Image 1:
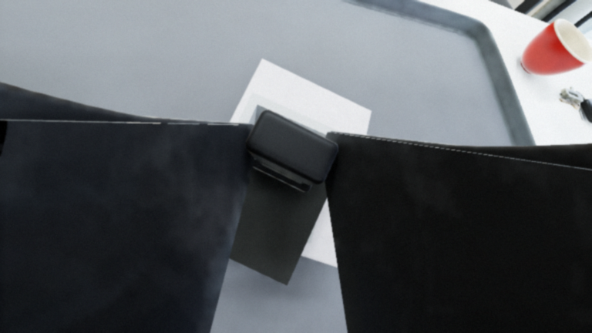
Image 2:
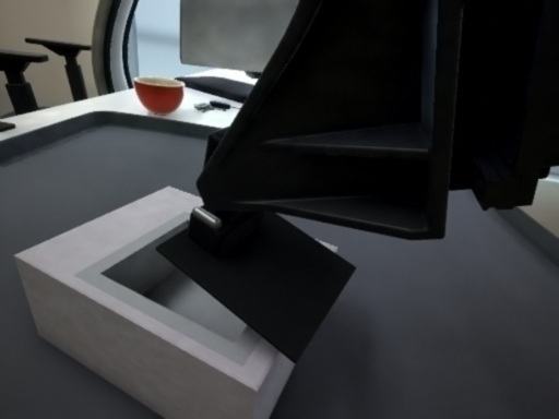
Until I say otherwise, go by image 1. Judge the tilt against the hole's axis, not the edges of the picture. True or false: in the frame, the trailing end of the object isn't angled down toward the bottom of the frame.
False
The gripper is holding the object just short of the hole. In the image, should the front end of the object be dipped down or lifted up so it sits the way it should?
down
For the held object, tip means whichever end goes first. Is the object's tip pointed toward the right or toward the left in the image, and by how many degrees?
Toward the right, 10°
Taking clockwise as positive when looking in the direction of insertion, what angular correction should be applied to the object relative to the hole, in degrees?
-6°
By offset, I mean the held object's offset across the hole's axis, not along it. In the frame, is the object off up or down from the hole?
down
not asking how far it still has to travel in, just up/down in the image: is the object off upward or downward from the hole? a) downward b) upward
a
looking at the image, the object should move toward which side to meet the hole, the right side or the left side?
the right side
